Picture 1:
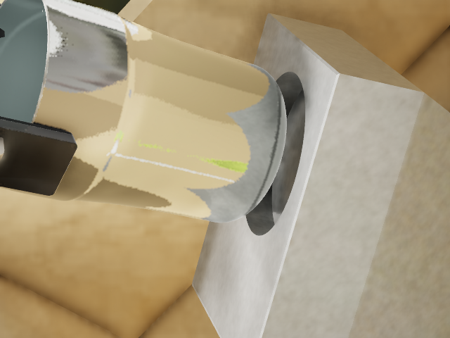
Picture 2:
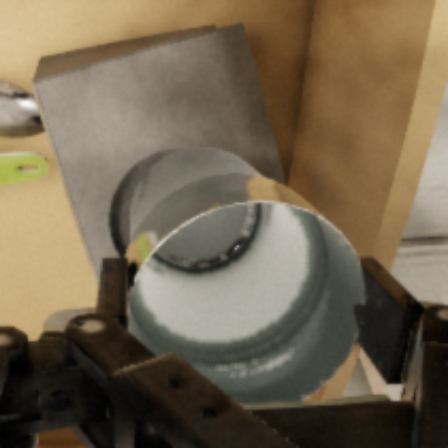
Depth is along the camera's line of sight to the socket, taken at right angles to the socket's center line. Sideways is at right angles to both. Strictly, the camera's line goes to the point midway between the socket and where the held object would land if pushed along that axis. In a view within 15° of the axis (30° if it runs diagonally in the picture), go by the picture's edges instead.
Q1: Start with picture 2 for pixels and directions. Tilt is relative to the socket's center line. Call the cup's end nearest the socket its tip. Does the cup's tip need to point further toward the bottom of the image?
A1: Yes
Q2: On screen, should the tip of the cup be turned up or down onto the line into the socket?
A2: down
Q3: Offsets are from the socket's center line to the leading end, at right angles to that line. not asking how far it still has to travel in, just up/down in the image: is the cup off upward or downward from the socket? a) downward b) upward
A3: b
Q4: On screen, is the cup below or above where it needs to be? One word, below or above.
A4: above
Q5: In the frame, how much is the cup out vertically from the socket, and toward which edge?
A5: 6.7 mm, toward the top edge
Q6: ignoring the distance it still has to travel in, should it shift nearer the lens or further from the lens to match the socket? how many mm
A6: nearer the lens, 4.3 mm
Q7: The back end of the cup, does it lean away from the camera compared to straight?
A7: No
